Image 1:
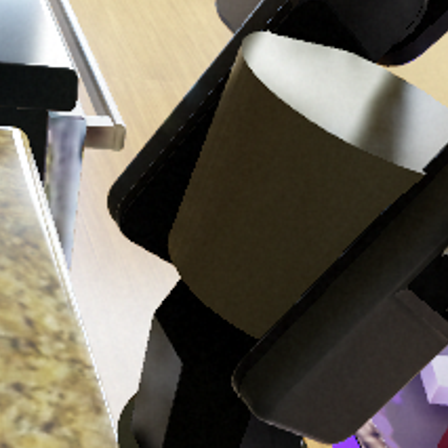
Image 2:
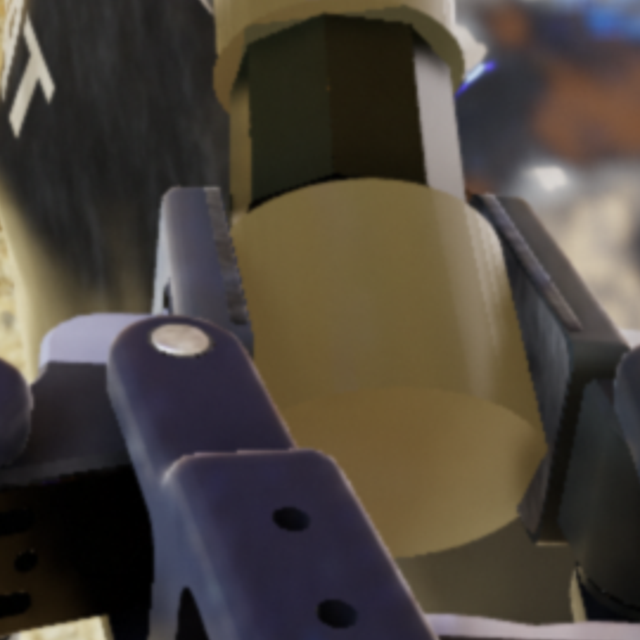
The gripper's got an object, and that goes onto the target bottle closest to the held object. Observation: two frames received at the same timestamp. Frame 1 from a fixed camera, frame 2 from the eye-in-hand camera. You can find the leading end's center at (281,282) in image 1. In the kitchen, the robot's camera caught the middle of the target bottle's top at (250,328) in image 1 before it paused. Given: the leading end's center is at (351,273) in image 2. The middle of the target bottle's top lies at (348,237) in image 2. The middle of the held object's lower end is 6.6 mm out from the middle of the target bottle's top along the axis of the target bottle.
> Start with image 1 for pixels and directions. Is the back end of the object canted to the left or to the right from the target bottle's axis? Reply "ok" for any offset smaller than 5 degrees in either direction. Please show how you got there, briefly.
Leading end at (281,282)
20 mm back along its center line: (349,146)
If it were straight, that would be at (327,143)
The difference has a component of 22.3 px to the right
At about 8.54 px/mm, that's 22.3 / 8.54 = 2.6 mm
Its back end leans asin(2.6 / 20) = 7° that way, so its leading end points to the left
Answer: Right
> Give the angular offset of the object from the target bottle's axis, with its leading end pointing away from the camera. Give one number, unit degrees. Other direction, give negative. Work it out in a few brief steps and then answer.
If it were straight, the object would be seen about 57° from end-on
It's seen about 62° from end-on
Its back end leans 62 - 57 = 5° further from the camera, so its leading end points nearer to the camera
Answer: -5
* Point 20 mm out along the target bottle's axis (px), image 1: (291,199)
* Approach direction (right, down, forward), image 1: [-0.23, 0.67, 0.70]
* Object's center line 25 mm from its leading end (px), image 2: (379,476)
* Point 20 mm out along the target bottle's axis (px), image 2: (359,399)
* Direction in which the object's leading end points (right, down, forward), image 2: [0.03, -0.72, 0.70]
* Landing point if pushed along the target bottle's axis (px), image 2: (348,221)
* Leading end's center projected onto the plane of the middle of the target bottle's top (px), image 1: (268,321)
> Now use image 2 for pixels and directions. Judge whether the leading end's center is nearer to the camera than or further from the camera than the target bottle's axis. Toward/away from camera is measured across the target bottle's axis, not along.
Nearer
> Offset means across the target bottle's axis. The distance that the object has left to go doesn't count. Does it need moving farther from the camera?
Yes.
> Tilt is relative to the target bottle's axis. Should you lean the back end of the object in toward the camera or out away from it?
away
